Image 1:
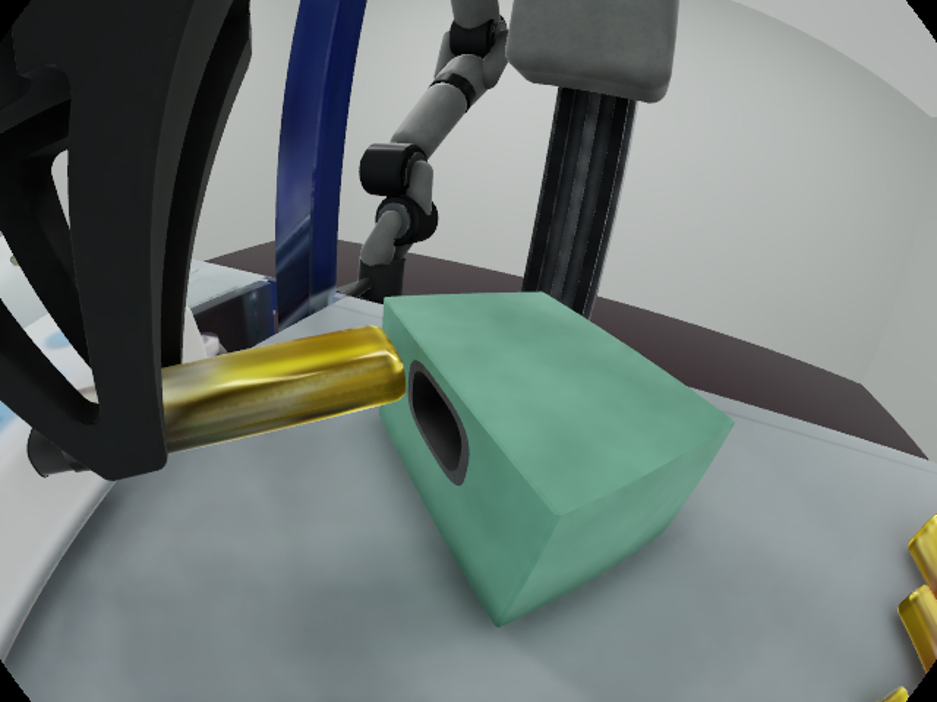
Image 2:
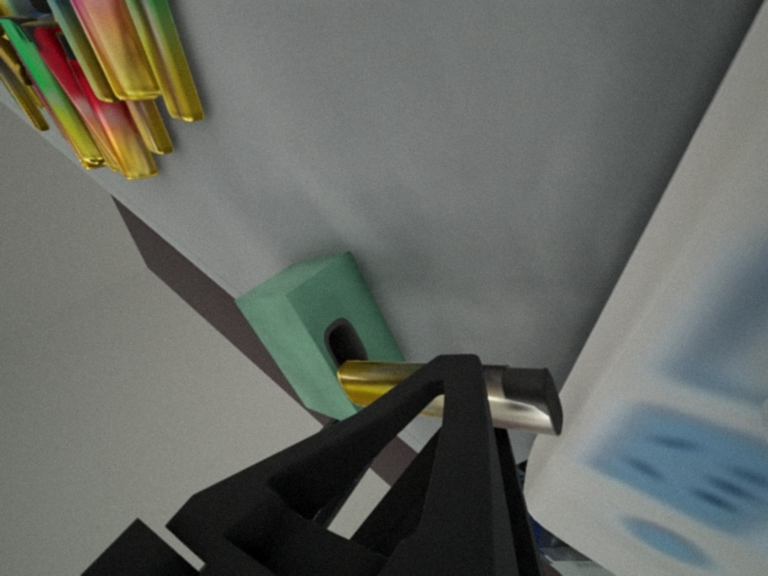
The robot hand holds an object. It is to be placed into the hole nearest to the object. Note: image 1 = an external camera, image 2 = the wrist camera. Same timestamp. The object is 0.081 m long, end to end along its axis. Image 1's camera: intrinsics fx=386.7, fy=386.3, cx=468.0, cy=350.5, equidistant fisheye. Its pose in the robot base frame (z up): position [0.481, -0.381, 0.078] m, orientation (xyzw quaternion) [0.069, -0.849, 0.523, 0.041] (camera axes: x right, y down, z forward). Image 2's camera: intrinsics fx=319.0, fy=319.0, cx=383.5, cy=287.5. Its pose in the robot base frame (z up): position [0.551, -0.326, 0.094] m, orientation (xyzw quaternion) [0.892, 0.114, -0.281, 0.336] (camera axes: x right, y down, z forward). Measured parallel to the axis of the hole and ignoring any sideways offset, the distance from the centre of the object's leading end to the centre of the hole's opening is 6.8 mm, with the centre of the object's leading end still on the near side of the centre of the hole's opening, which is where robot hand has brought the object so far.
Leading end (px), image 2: (349, 382)

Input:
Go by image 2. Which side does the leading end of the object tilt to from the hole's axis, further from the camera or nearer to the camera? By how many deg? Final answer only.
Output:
Nearer, 4 degrees

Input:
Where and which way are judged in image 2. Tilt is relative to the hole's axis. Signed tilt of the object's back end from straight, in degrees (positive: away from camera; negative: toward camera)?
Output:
+4°
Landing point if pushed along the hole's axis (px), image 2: (340, 380)
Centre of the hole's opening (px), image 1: (433, 419)

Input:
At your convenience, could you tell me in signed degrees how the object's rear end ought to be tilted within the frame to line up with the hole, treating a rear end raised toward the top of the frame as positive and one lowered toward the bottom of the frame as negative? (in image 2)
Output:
-5°
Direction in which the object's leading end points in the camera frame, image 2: [-0.75, 0.13, 0.64]
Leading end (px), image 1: (392, 358)
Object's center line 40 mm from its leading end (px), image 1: (201, 400)
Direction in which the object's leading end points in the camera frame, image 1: [0.88, -0.20, 0.43]
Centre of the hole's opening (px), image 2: (347, 350)
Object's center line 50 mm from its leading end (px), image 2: (452, 392)
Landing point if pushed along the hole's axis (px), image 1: (423, 354)

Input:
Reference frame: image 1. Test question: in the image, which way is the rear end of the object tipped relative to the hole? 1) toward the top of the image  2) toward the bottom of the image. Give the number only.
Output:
2
